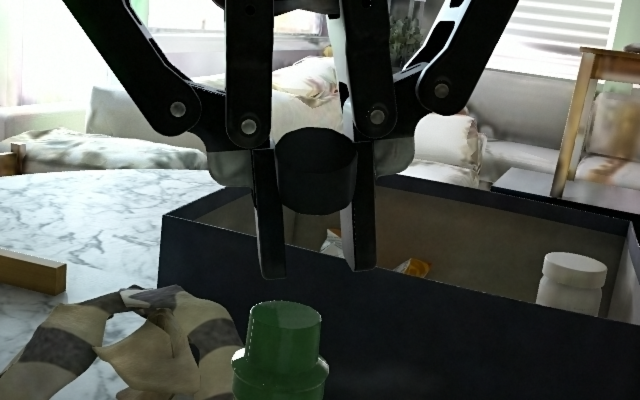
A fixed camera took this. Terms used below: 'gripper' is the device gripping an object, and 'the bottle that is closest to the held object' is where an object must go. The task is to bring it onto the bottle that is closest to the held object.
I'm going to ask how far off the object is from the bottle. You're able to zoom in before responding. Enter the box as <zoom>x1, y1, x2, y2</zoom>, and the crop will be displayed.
<zoom>140, 60, 440, 360</zoom>
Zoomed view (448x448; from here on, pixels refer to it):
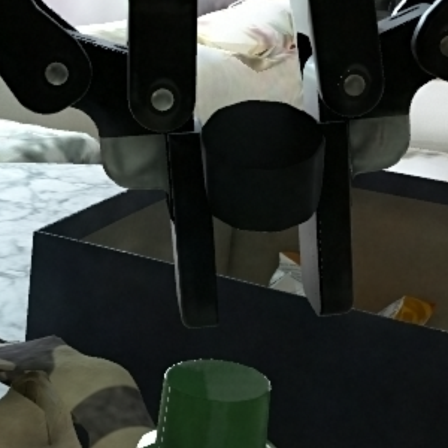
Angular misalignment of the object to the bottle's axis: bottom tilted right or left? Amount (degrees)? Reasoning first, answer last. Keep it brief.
Bottom at [261, 195]
10 mm back along its center line: [262, 153]
If it were straight, that would be at [267, 144]
The difference has a component of 3.7 px left
At about 5.4 px/mm, that's 3.7 / 5.4 = 0.7 mm
Its rear end leans asin(0.7 / 10) = 4° that way, so its bottom points right
So: Right, 4°
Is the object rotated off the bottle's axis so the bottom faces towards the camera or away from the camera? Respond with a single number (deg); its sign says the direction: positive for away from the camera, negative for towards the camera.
25
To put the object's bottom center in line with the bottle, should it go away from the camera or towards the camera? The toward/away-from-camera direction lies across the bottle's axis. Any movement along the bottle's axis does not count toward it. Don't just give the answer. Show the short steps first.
Bottom at [261, 195], bottle at [217, 379]
Gap along the axis ≈ 33.8 mm
Pushed straight on, it lands at [241, 362]
Its miss has a component of 19.8 px away from the camera
Scale that way ≈ 1.98 px/mm
Offset = 19.8 / 1.98 = 10.0 mm
So: Towards
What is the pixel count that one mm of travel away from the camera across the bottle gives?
2.1
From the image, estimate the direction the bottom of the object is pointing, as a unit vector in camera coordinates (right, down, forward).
[-0.03, 0.77, 0.63]
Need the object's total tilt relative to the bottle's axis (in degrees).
26°
